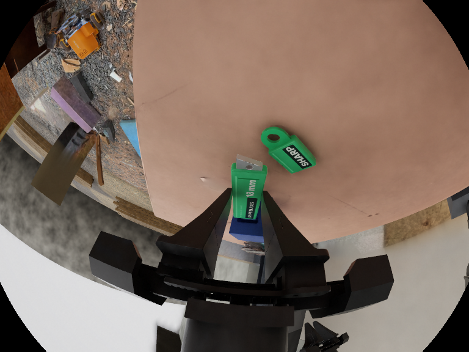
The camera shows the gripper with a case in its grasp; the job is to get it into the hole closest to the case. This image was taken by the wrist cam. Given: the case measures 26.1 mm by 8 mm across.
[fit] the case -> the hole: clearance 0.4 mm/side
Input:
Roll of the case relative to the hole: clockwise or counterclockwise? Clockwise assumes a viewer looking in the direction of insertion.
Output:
Counterclockwise

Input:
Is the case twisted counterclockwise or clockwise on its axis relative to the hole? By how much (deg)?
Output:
Counterclockwise, 6.6°

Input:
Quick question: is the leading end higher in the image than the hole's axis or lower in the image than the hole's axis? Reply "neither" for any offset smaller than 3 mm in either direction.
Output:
neither

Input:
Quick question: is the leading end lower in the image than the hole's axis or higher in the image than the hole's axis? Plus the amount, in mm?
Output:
Higher, 0.4 mm

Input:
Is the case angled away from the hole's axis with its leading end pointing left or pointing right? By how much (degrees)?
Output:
Left, 20.4°

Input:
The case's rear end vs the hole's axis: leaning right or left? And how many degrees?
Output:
Right, 20.4°
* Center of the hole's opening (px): (247, 219)
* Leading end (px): (244, 215)
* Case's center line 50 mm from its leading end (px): (246, 195)
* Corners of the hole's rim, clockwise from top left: (238, 215), (258, 216), (257, 223), (236, 222)
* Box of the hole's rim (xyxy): [236, 215, 258, 223]
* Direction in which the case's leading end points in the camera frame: [0.02, 0.56, 0.82]
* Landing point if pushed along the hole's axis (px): (247, 219)
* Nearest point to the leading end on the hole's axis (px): (244, 216)
